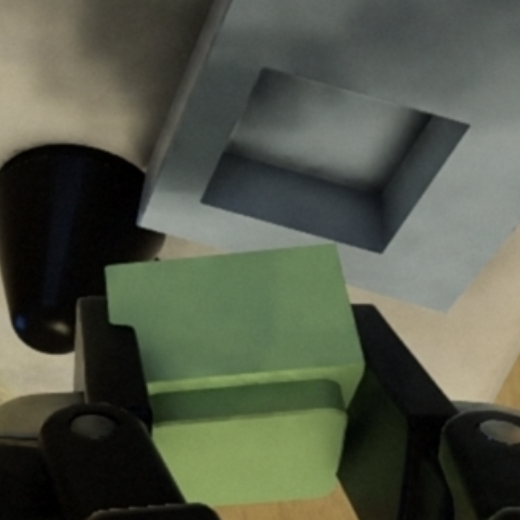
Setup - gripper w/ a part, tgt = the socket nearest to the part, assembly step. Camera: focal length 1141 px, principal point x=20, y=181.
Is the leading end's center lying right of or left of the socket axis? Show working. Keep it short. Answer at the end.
Leading end at x=220, y=316, socket at x=326, y=166
Gap along the axis ≈ 32.2 mm
Pushed straight in, it lands at x=237, y=164
Its miss has a component of 88.5 px left
Scale that way ≈ 6.16 px/mm
Offset = 88.5 / 6.16 = 14.4 mm
So: left
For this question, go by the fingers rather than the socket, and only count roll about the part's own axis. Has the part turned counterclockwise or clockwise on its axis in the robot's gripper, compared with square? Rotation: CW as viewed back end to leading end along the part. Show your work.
Across its leading end, its midline runs from x=114, y=325 to x=328, y=305
Square in the fingers, that would run from x=114, y=316 to x=326, y=315
So it's rolled about 9° counterclockwise
So: counterclockwise
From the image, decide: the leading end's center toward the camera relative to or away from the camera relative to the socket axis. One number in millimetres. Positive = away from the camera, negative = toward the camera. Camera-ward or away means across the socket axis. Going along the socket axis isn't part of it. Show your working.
Leading end at x=220, y=316, socket at x=326, y=166
Gap along the axis ≈ 32.2 mm
Pushed straight in, it lands at x=237, y=164
Its miss has a component of 4.0 px away from the camera
Scale that way ≈ 4.26 px/mm
Offset = 4.0 / 4.26 = 0.9 mm
So: 0.9
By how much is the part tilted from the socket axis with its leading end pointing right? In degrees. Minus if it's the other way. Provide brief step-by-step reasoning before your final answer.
Leading end at x=220, y=316
20 mm back along its center line: x=239, y=438
If it were straight, that would be at x=207, y=431
The difference has a component of 32.2 px right
At about 7.4 px/mm, that's 32.2 / 7.4 = 4.4 mm
Its back end leans asin(4.4 / 20) = 13° that way, so its leading end points left
So: -13
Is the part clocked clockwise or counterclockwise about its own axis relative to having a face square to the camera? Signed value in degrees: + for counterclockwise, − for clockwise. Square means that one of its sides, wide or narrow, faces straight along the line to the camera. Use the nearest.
-4
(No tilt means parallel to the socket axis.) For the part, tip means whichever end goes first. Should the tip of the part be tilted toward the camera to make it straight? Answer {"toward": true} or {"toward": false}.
{"toward": false}
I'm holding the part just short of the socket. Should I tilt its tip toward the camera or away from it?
Away from the camera.
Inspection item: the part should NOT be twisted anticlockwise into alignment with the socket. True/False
True
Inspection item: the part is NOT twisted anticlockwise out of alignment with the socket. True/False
False
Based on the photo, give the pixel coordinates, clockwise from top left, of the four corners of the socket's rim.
x=262, y=65, x=471, y=124, x=381, y=254, x=199, y=202
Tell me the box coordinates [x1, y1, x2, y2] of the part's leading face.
[104, 242, 335, 378]
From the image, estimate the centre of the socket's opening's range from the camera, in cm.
19.5 cm
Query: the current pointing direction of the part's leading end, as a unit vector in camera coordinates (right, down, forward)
[-0.02, -0.77, 0.64]
